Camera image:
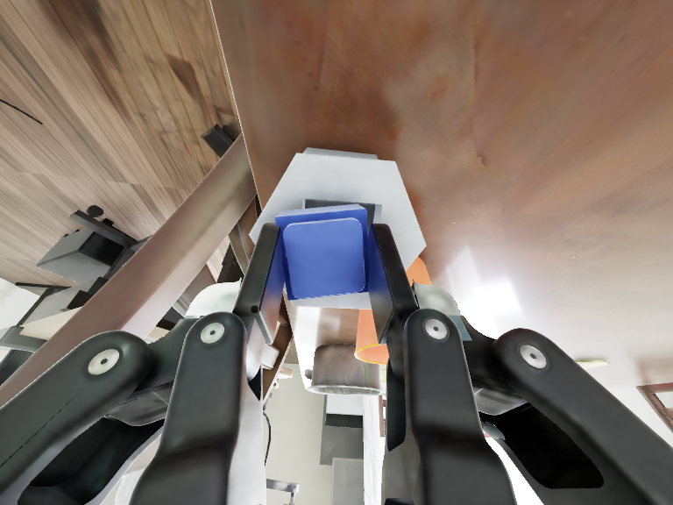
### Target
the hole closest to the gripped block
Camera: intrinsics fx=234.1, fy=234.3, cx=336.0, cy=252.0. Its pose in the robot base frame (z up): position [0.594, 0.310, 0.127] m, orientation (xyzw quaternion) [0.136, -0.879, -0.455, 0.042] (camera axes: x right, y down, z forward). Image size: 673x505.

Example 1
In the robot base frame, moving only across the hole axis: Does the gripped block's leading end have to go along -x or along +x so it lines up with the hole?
-x

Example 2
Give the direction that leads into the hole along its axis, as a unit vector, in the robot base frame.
[-0.09, 0.59, -0.80]

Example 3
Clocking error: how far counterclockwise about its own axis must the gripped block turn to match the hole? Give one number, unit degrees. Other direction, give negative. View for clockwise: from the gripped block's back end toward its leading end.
-9.0

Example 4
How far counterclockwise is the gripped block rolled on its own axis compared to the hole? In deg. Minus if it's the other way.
9.0

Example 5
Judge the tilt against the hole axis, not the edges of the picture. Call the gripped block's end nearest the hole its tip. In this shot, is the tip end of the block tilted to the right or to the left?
It's tilted to the left.

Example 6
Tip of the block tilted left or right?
Left

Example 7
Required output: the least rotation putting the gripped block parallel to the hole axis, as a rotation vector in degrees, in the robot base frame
[-2, 1, 1]

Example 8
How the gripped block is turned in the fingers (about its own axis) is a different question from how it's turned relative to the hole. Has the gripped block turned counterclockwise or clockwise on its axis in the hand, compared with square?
Counterclockwise

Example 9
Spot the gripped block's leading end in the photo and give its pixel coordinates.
(324, 243)

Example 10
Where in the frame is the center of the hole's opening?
(339, 240)

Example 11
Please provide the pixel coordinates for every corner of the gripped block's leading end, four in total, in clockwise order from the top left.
(282, 210), (358, 203), (362, 273), (293, 280)

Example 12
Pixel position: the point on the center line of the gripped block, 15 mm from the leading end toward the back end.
(325, 253)

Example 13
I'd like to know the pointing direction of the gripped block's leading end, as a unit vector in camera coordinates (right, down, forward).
[-0.07, -0.28, 0.96]

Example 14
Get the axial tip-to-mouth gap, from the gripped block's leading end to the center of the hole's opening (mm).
2.8

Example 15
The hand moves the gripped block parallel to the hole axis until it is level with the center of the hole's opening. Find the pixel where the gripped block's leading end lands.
(324, 242)
